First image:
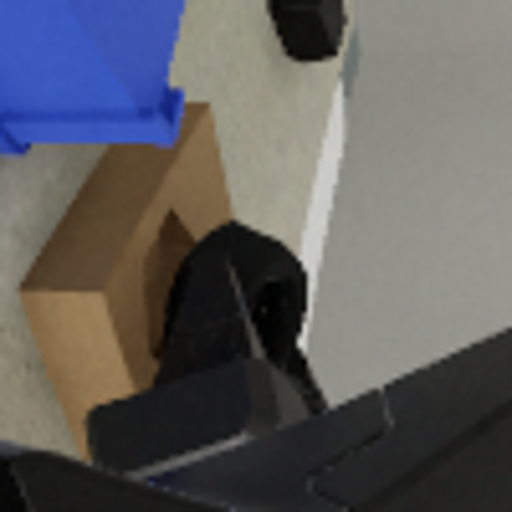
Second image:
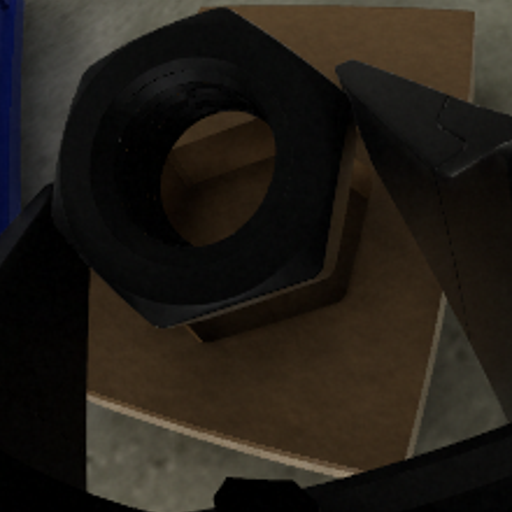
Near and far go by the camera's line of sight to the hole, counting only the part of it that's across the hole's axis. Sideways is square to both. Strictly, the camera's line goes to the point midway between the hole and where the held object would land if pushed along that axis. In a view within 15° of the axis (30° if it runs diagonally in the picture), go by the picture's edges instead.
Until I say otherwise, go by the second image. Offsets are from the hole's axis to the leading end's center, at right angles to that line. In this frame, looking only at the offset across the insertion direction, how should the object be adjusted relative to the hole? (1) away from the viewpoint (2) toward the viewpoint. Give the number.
2

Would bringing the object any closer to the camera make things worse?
No

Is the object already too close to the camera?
No

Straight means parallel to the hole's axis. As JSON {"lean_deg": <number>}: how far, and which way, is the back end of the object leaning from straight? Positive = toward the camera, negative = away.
{"lean_deg": 22}

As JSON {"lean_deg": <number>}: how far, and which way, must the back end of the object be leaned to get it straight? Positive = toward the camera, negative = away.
{"lean_deg": -22}

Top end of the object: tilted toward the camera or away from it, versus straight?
Toward
